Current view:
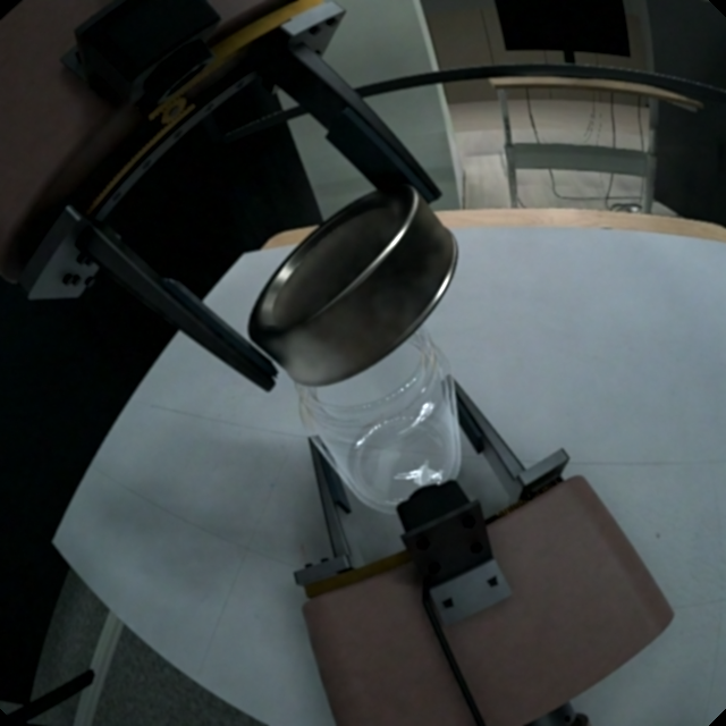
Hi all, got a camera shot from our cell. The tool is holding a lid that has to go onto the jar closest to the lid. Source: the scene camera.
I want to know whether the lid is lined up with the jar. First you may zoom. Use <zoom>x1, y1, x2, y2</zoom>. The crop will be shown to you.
<zoom>160, 170, 570, 580</zoom>
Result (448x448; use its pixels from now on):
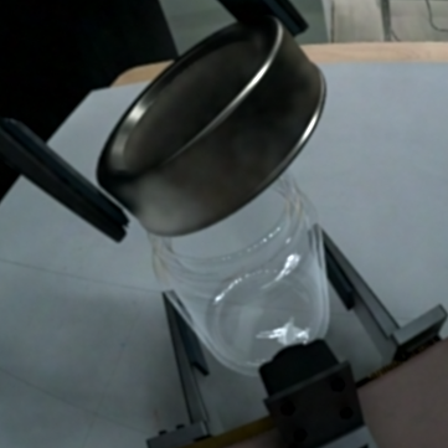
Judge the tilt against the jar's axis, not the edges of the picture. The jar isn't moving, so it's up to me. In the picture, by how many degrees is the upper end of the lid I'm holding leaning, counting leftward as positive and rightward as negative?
21°
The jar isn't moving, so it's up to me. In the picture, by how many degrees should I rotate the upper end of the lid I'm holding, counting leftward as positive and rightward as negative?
-21°
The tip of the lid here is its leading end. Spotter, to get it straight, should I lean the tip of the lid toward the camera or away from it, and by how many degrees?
Away from the camera, 7°
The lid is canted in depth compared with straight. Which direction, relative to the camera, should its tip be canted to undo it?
Away from the camera
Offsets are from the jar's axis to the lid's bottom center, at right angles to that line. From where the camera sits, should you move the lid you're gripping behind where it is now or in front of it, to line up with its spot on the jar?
Behind
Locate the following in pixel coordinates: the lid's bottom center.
(221, 137)
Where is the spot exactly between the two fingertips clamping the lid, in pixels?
(207, 121)
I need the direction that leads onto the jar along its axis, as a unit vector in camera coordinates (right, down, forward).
[0.27, 0.66, 0.70]
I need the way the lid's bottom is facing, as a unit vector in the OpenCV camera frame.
[0.61, 0.56, 0.56]
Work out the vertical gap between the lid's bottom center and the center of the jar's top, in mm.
32
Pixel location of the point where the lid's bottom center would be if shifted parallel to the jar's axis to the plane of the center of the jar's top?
(244, 205)
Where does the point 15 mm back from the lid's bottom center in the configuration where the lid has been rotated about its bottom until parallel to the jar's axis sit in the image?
(207, 97)
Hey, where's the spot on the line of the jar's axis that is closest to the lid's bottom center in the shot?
(190, 133)
